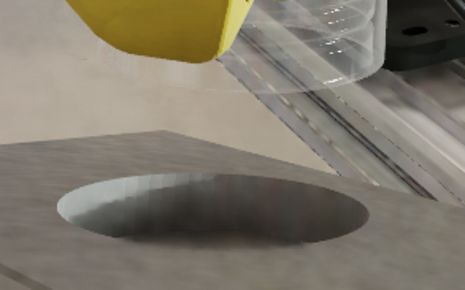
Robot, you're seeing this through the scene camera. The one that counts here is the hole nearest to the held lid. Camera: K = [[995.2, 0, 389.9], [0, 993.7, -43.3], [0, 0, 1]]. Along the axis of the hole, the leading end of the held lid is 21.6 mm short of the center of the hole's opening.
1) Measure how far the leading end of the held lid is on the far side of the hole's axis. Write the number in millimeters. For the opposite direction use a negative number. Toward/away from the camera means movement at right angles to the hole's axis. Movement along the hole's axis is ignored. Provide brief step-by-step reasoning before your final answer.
Leading end at x=243, y=53, hole at x=217, y=205
Gap along the axis ≈ 21.6 mm
Pushed straight in, it lands at x=232, y=209
Its miss has a component of 3.7 px towards the camera
Scale that way ≈ 1.76 px/mm
Offset = 3.7 / 1.76 = 2.1 mm
=> -2.1

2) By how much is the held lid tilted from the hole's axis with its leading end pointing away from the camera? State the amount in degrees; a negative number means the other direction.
10

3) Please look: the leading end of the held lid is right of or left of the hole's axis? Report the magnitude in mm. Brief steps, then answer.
Leading end at x=243, y=53, hole at x=217, y=205
Gap along the axis ≈ 21.6 mm
Pushed straight in, it lands at x=232, y=209
Its miss has a component of 15.6 px right
Scale that way ≈ 7.3 px/mm
Offset = 15.6 / 7.3 = 2.1 mm
=> 2.1 mm right

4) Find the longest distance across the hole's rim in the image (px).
312

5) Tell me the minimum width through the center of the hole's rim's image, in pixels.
75

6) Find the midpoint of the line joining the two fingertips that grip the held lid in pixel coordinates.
x=215, y=26

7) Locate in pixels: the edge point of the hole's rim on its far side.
x=220, y=173

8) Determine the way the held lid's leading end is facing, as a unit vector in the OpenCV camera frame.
[-0.06, 0.99, 0.16]

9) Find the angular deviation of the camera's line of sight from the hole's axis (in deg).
76
